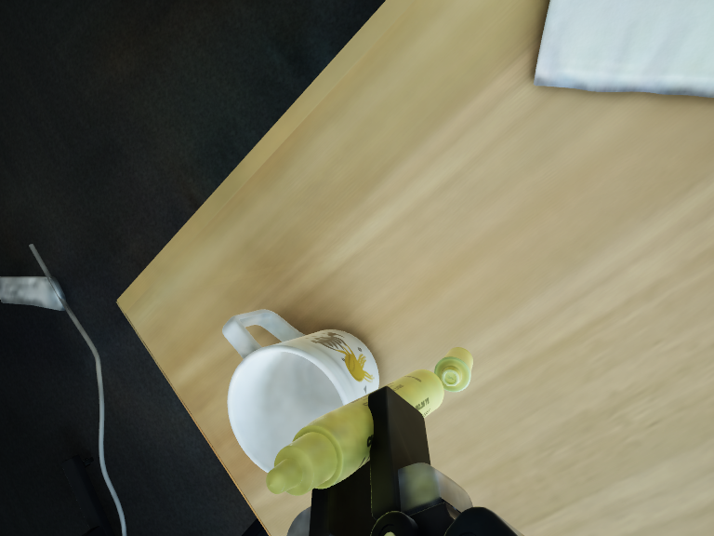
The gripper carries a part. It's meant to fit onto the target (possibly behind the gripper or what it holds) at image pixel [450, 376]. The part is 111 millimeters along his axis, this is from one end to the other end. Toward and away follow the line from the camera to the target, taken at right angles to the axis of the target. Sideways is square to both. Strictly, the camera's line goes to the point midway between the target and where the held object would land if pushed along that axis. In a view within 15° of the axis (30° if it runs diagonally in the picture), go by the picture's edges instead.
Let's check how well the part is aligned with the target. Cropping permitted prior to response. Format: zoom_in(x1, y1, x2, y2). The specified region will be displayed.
zoom_in(360, 320, 480, 440)
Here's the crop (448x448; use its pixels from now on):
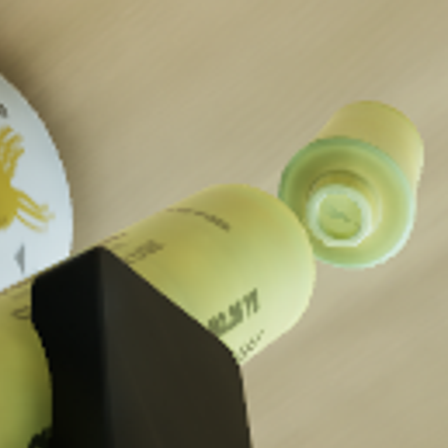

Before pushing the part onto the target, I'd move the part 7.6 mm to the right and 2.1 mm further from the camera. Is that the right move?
No. Swing the part's rear end 9° to the right and 6° further from the camera, pivoting on its leading end. Then make that move, and guide it straight on.

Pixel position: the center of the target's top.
[340, 212]

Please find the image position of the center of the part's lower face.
[241, 260]

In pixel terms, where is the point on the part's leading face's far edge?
[204, 324]

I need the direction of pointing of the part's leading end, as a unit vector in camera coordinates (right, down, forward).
[0.44, 0.06, 0.90]

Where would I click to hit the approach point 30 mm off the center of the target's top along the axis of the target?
[297, 297]

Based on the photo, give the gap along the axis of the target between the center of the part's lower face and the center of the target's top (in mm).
34.0

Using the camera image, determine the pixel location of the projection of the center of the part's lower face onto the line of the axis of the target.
[291, 310]

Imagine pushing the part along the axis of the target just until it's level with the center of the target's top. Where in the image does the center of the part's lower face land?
[297, 169]
